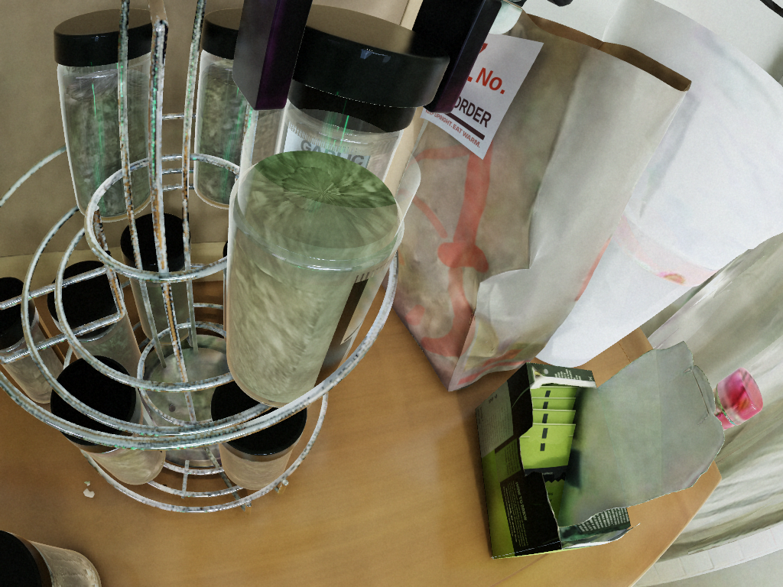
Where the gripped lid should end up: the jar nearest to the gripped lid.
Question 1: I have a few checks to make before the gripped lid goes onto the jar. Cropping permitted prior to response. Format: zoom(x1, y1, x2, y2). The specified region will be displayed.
zoom(130, 0, 520, 390)
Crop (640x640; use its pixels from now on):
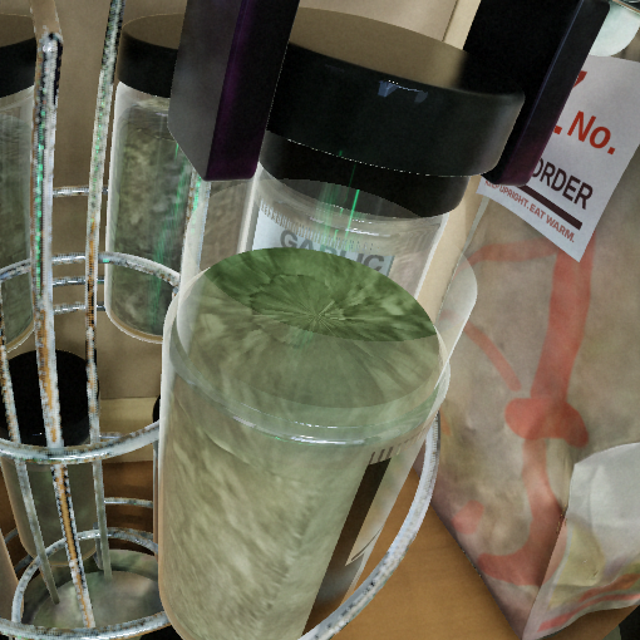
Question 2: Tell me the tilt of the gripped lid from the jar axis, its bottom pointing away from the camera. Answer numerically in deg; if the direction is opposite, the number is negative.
-1
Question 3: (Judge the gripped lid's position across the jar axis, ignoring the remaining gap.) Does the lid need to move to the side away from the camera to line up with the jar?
No
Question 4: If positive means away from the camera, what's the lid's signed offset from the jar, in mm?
+26.3 mm
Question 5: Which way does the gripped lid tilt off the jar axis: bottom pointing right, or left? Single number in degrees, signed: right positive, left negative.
0
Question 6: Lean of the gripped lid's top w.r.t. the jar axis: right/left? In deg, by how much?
0 deg
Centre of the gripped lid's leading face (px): (363, 113)
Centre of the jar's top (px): (316, 316)
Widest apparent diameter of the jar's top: 257 px
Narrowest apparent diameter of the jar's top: 152 px
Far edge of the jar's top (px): (333, 253)
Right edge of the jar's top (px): (440, 349)
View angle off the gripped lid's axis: 73 deg
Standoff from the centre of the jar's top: 22.3 mm
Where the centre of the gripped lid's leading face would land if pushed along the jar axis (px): (327, 229)
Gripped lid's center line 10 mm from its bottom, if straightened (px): (381, 57)
